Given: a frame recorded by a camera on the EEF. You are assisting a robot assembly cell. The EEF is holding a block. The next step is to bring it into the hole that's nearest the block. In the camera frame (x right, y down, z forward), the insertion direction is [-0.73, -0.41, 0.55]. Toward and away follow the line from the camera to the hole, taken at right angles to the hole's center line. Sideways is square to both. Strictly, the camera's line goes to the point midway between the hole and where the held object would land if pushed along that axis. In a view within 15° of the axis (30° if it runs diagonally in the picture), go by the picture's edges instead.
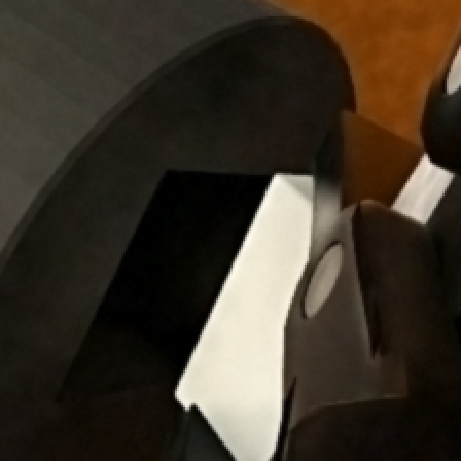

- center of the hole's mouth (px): [181, 282]
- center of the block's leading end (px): [311, 284]
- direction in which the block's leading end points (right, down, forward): [-0.55, -0.41, 0.72]
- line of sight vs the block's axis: 56.5 degrees
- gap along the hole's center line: 11.0 mm
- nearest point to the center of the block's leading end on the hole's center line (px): [264, 345]
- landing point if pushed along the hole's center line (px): [227, 226]
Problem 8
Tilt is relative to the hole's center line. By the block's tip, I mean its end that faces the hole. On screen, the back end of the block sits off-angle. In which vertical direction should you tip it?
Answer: Up
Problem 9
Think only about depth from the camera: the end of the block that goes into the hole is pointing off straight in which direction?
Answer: Away from the camera
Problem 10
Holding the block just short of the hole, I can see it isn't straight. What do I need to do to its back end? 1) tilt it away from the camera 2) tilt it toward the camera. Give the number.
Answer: 1
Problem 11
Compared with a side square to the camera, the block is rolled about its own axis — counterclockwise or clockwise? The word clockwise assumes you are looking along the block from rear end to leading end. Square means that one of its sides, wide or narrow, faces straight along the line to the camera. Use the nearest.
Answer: counterclockwise
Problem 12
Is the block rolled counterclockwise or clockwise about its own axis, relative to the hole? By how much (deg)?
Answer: counterclockwise, 7.0 degrees
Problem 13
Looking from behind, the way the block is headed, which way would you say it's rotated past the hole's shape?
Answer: Counterclockwise.
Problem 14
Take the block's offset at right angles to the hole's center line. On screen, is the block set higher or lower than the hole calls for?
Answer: higher
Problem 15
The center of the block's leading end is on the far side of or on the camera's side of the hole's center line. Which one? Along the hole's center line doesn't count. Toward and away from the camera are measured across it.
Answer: far side
